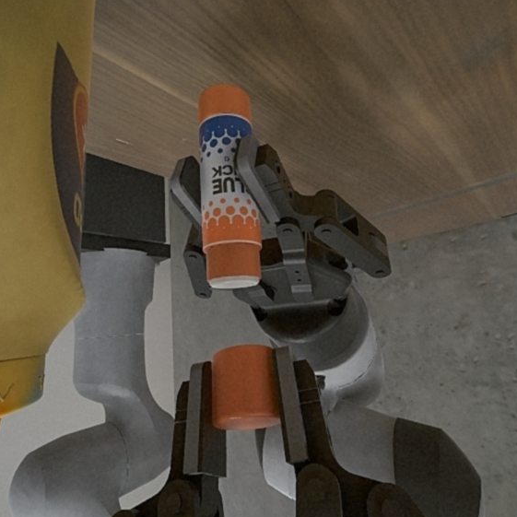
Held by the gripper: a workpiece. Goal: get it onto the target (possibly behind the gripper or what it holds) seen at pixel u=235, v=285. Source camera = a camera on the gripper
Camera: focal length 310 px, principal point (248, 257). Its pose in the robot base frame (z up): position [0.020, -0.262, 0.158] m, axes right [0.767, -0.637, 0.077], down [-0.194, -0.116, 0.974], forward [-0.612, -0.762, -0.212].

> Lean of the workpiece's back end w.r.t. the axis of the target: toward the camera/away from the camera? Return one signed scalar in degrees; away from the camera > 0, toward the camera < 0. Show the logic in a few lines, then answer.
If it were straight, the workpiece would be seen about 96° from end-on
It's seen about 71° from end-on
Its back end leans 96 - 71 = 25° toward the camera, so its leading end points away from the camera
Final answer: -25
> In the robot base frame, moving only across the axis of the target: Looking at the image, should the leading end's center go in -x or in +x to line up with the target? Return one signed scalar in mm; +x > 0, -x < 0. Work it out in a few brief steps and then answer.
Move right ≈ -2.2 mm, along [0.75, -0.66, 0.00]
Move away from the camera ≈ 7.8 mm, along [-0.66, -0.75, 0.00]
x: -2.2 × 0.75 + 7.8 × -0.66 = -6.8 mm
Final answer: -6.8
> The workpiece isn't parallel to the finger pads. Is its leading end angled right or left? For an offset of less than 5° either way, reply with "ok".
ok
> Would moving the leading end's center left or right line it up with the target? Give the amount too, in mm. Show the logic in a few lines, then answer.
Leading end at (245, 357), target at (235, 285)
Gap along the axis ≈ 30.8 mm
Pushed straight on, it lands at (239, 282)
Its miss has a component of 5.1 px right
Scale that way ≈ 2.25 px/mm
Offset = 5.1 / 2.25 = 2.3 mm
Final answer: 2.3 mm left
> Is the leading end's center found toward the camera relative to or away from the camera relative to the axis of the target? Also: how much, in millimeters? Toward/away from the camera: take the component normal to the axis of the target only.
Can't tell exactly from this view: probably between 18.0 mm toward and 3.0 mm toward. I'd look again from closer, or from another side.
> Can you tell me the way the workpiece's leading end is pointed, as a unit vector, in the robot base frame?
[-0.27, -0.32, -0.91]
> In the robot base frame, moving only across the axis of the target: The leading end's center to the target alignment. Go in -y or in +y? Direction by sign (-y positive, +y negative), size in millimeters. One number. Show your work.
Move right ≈ -2.2 mm, along [0.75, -0.66, 0.00]
Move away from the camera ≈ 7.8 mm, along [-0.66, -0.75, 0.00]
y: -2.2 × -0.66 + 7.8 × -0.75 = -4.4 mm
Final answer: 4.4
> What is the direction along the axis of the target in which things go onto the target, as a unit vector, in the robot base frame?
[0.00, 0.00, -1.00]
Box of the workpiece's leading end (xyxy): [211, 344, 278, 368]
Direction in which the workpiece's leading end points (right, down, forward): [-0.08, -0.79, 0.60]
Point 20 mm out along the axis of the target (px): (238, 330)
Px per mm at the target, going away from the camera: 0.3
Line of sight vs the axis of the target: 83°
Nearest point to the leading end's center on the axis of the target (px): (239, 355)
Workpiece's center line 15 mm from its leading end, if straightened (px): (247, 396)
